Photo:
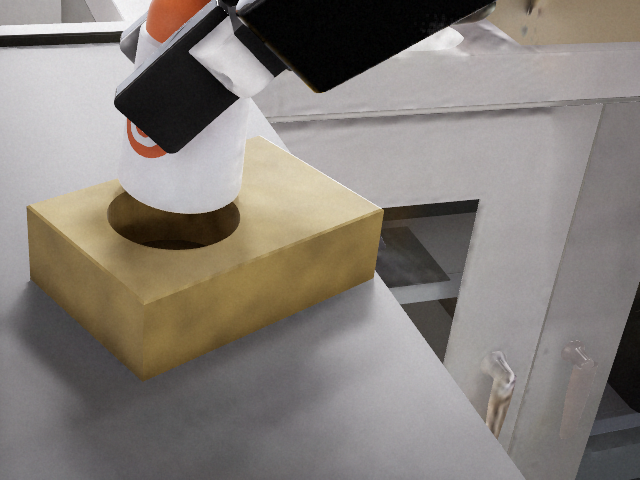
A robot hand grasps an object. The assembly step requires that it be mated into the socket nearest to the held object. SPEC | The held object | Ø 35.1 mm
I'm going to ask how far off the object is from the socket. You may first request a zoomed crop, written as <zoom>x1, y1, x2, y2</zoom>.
<zoom>20, 80, 280, 340</zoom>
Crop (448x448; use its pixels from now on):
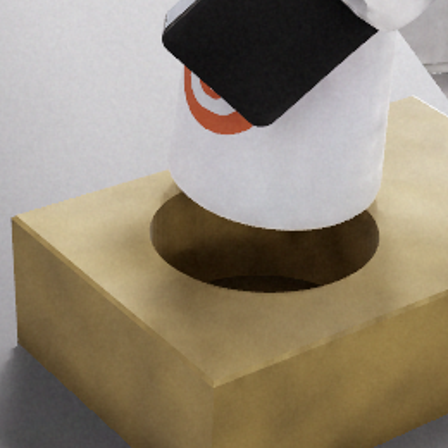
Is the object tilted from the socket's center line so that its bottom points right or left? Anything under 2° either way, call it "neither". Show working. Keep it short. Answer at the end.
Bottom at [273, 180]
10 mm back along its center line: [280, 127]
If it were straight, that would be at [275, 126]
The difference has a component of 5.4 px right
At about 6.2 px/mm, that's 5.4 / 6.2 = 0.9 mm
Its back end leans asin(0.9 / 10) = 5° that way, so its bottom points left
Answer: Left
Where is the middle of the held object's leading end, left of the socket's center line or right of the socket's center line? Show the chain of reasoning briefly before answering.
Bottom at [273, 180], socket at [265, 231]
Gap along the axis ≈ 2.4 mm
Pushed straight in, it lands at [273, 193]
Its miss has a component of 6.2 px right
Scale that way ≈ 6.17 px/mm
Offset = 6.2 / 6.17 = 1.0 mm
Answer: Right
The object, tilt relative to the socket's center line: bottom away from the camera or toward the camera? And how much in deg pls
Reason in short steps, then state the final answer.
Bottom at [273, 180]
10 mm back along its center line: [280, 127]
If it were straight, that would be at [275, 126]
The difference has a component of 0.3 px toward the camera
At about 2.84 px/mm, that's 0.3 / 2.84 = 0.1 mm
Its back end leans asin(0.1 / 10) = 1° that way, so its bottom points away from the camera
Answer: 1° away
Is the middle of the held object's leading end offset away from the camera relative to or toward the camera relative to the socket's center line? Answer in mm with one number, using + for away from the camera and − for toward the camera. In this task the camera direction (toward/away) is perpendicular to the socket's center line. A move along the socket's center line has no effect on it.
+12.4
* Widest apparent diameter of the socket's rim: 230 px
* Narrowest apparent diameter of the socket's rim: 116 px
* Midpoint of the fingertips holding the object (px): [213, 24]
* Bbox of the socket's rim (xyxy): [149, 175, 378, 292]
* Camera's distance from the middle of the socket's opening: 29.2 cm
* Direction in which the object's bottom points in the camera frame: [-0.19, 0.83, 0.52]
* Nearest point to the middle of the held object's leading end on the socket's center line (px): [266, 218]
